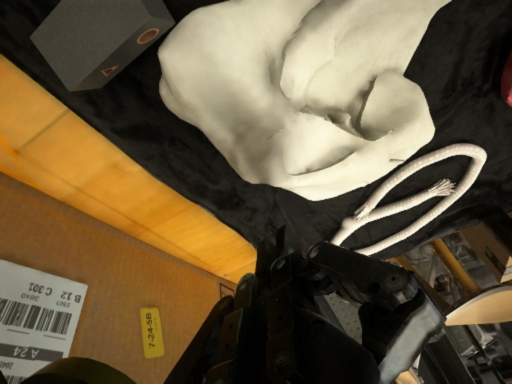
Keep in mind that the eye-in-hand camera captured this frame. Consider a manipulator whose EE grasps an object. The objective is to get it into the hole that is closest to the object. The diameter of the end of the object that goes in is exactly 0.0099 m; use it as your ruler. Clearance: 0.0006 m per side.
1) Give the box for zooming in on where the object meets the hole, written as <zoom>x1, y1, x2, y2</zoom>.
<zoom>40, 0, 330, 290</zoom>
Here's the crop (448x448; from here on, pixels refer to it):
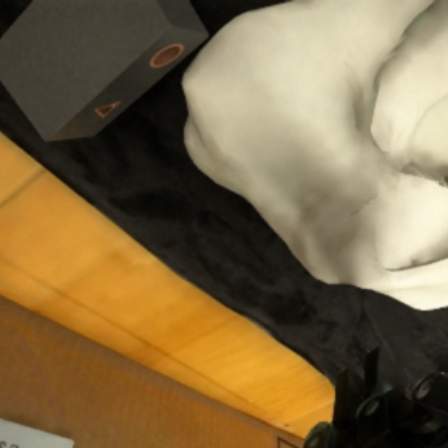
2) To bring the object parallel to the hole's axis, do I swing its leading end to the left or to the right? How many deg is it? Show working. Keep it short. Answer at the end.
Leading end at (360, 352)
10 mm back along its center line: (372, 371)
If it were straight, that would be at (371, 369)
The difference has a component of 0.2 px to the left
At about 2.22 px/mm, that's 0.2 / 2.22 = 0.1 mm
Its back end leans asin(0.1 / 10) = 1° that way, so its leading end points to the right
Answer: left, 1 degree
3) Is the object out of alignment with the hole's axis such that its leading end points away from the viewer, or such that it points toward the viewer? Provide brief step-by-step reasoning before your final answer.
If it were straight, the object would be seen about 112° from end-on
It's seen about 89° from end-on
Its back end leans 112 - 89 = 23° toward the viewer, so its leading end points away from the viewer
Answer: away
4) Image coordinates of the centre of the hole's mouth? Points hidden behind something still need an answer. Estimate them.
(166, 55)
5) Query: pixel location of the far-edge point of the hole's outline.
(170, 60)
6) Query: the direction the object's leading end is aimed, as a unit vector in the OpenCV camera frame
[-0.52, -0.84, 0.16]
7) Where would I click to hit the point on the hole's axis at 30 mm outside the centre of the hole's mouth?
(213, 130)
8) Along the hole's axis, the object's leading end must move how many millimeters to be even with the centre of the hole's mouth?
140.0 mm
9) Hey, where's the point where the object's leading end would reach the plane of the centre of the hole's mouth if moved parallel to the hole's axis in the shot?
(174, 53)
